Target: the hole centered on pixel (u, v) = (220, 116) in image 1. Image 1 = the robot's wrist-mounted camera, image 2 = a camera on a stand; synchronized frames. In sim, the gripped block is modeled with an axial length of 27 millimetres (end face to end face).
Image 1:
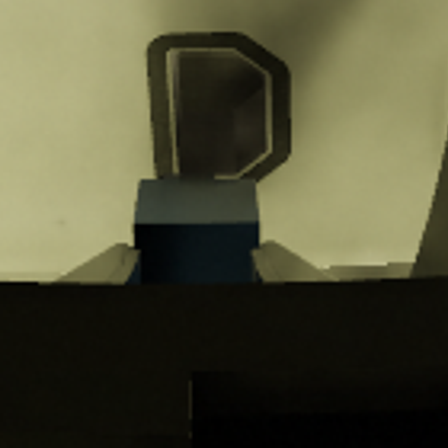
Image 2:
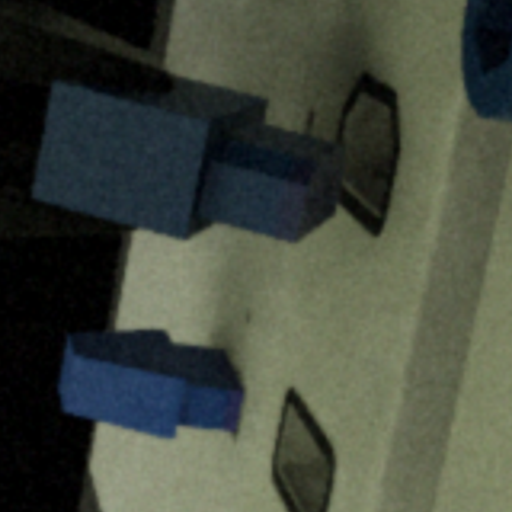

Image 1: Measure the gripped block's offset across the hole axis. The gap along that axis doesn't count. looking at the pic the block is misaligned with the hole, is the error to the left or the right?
to the left
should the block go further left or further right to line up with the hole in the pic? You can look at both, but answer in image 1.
further right
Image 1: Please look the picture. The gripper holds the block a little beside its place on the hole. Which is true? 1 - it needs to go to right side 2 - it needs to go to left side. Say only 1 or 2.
1
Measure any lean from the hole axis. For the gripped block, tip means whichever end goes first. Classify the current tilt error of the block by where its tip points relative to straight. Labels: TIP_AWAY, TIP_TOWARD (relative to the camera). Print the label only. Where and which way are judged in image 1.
TIP_AWAY
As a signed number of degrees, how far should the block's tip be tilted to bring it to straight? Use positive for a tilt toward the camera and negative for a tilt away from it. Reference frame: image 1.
+28°
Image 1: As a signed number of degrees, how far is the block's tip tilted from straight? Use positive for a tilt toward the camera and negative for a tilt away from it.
-28°
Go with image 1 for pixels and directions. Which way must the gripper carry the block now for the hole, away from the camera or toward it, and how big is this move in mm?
Toward the camera, 12.9 mm.
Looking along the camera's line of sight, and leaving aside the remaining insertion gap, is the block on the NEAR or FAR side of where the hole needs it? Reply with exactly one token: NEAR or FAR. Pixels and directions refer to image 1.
FAR
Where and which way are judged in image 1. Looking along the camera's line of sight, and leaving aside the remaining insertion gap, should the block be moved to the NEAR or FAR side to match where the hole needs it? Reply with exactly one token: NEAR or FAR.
NEAR
